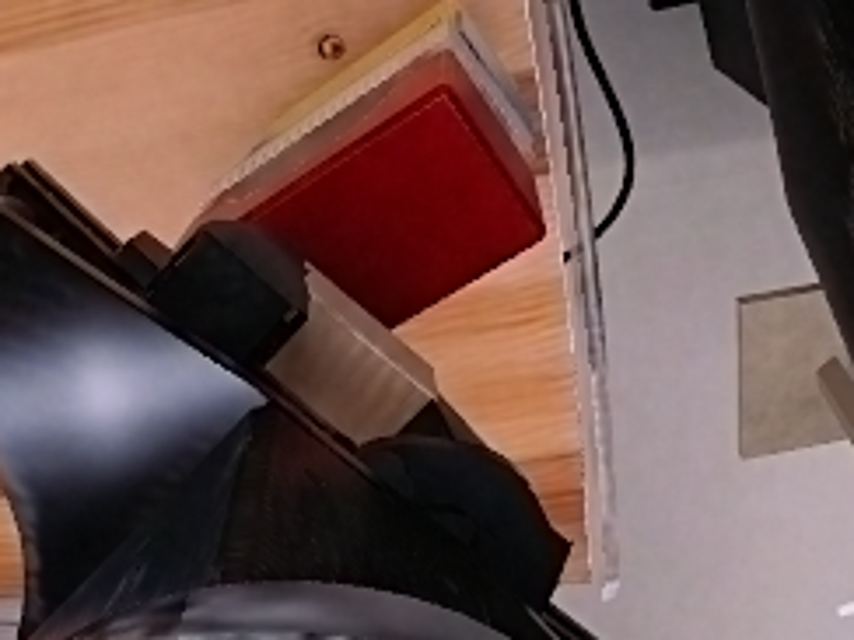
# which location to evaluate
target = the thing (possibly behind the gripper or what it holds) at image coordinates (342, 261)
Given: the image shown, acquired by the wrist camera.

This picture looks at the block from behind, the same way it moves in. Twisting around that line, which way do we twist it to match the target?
Clockwise.
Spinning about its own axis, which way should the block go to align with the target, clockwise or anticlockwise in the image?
It should go clockwise.
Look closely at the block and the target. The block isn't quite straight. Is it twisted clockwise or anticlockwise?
anticlockwise
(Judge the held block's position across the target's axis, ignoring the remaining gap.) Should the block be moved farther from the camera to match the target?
No
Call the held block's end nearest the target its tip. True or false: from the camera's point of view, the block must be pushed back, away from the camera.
False
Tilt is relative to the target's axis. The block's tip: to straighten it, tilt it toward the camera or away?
Toward, by 11°.
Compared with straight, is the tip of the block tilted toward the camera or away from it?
The tip is tilted 11° away from the camera.
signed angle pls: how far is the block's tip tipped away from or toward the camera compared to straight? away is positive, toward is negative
+11°
